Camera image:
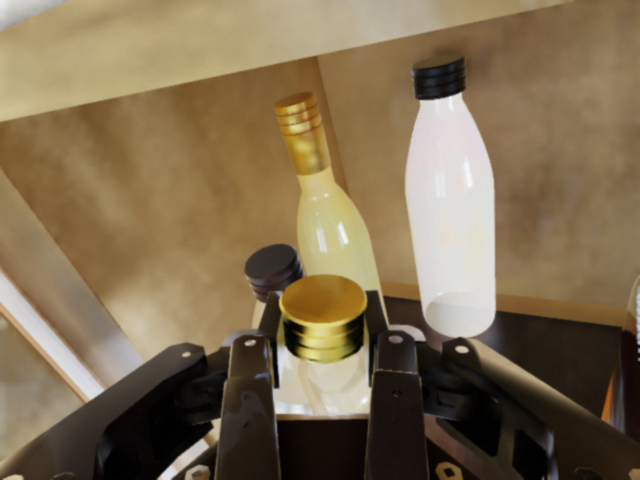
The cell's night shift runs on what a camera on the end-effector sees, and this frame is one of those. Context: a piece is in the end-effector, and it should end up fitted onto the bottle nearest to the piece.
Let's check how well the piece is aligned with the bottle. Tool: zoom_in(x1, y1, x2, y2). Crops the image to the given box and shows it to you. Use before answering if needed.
zoom_in(280, 270, 450, 440)
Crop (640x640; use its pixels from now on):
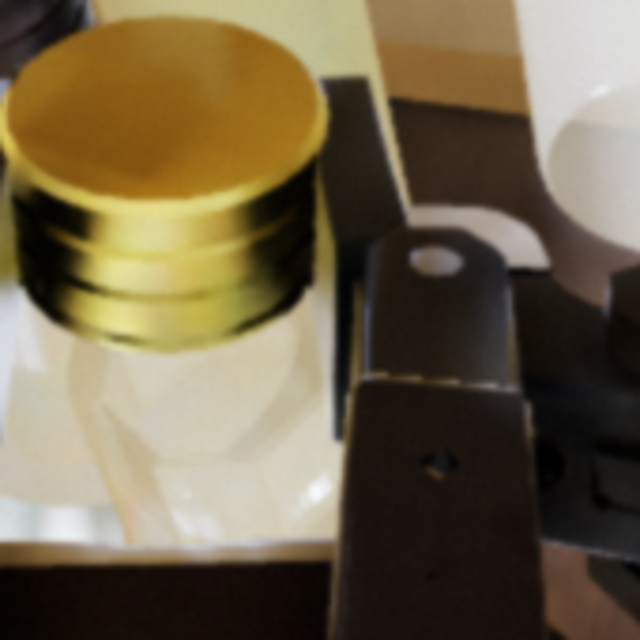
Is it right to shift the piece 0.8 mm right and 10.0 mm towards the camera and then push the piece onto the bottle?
Not yet. Swing the piece's rear end 13° left and 2° towards the camera, pivoting on its lower end. Then make that move, and push it straight on.
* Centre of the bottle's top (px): (212, 346)
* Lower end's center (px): (167, 238)
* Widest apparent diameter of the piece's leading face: 315 px
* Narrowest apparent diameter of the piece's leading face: 213 px
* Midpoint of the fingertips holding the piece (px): (166, 155)
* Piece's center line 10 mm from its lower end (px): (164, 165)
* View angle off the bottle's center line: 41°
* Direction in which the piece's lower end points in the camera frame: [0.04, 0.89, 0.46]
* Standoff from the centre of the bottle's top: 7.1 mm
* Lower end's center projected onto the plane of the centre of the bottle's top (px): (183, 282)
